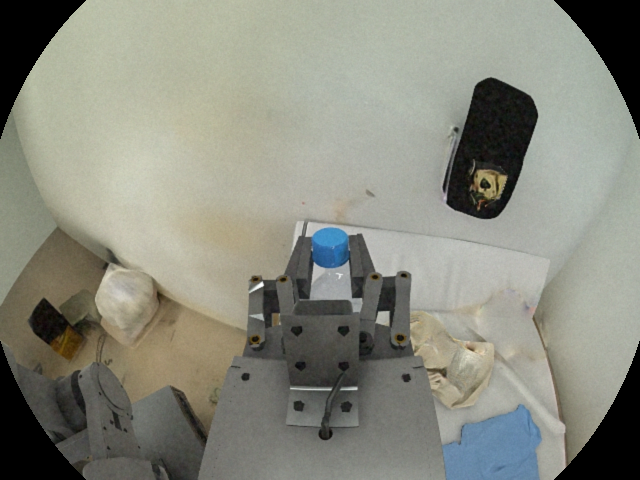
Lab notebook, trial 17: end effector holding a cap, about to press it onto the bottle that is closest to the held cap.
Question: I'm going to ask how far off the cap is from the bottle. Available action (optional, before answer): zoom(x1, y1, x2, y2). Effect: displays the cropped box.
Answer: zoom(290, 210, 390, 310)
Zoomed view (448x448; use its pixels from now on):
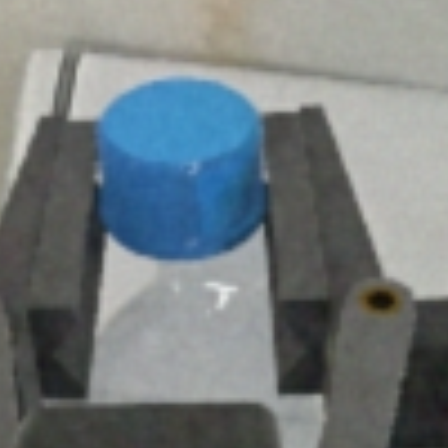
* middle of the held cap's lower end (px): (183, 205)
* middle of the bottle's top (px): (222, 260)
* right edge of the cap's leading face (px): (266, 208)
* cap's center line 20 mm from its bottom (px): (178, 122)
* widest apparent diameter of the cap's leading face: 166 px
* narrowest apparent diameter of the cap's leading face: 105 px
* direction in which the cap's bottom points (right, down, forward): [0.07, 0.82, 0.57]
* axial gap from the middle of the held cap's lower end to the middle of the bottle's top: 0.0075 m
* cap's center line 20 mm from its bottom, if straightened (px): (192, 130)
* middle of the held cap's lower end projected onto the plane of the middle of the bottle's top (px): (180, 231)

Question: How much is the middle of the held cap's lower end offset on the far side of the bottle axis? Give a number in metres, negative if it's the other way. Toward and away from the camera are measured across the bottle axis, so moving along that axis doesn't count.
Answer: +0.0062

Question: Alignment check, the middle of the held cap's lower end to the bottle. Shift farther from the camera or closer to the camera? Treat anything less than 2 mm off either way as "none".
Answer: closer

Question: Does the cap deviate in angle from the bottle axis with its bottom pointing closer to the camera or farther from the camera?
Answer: closer

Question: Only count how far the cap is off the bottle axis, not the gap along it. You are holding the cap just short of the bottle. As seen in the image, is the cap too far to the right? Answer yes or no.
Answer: No

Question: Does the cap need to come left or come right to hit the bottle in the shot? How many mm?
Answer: Right, 9.2 mm

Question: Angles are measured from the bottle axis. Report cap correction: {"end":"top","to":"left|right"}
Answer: {"end":"top","to":"right"}

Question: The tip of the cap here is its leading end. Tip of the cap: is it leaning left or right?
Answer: Right.
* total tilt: 10.0°
